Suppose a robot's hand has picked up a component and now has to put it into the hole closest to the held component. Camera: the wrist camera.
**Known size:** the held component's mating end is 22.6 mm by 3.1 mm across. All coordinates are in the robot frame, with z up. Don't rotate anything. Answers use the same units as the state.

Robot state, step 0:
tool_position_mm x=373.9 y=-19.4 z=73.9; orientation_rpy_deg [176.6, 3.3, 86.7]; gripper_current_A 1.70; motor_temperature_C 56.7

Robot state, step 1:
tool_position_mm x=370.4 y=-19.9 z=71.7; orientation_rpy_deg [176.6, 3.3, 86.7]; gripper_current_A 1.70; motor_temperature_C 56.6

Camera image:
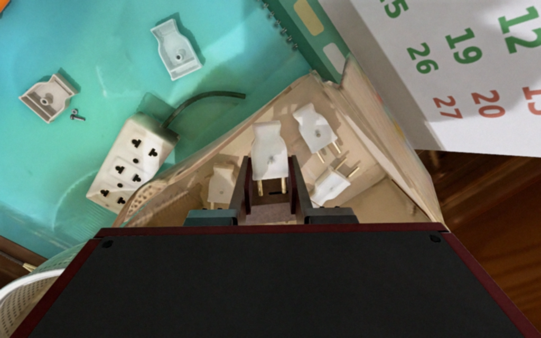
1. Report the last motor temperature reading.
56.6 C
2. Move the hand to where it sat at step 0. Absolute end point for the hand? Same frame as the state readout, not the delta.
x=373.9 y=-19.4 z=73.9
